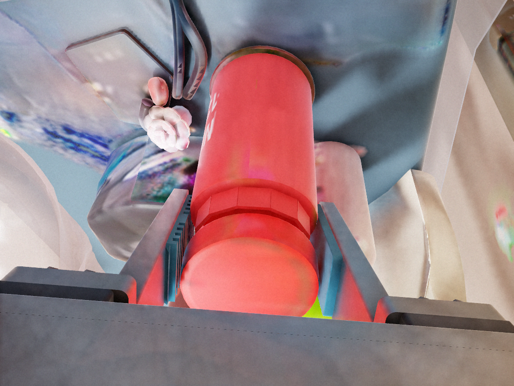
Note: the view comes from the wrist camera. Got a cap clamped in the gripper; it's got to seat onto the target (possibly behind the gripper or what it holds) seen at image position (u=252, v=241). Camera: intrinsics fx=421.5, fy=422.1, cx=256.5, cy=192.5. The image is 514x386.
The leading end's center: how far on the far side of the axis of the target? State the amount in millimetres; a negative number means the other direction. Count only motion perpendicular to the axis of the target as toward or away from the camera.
5.0

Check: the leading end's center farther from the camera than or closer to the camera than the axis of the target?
farther

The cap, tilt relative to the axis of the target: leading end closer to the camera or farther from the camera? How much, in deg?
farther, 15°

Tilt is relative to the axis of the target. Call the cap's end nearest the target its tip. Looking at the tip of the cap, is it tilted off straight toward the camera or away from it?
Away

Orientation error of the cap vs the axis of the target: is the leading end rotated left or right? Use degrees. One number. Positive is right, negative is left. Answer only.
-1
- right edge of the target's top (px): (309, 245)
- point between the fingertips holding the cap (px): (252, 222)
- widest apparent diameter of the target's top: 115 px
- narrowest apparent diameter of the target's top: 63 px
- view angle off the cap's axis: 45°
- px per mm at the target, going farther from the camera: 1.5
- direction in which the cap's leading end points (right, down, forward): [0.02, -0.58, 0.82]
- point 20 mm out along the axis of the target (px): (248, 292)
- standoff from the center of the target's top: 6.5 mm
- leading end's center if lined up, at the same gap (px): (251, 257)
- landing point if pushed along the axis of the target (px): (251, 248)
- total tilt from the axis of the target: 15°
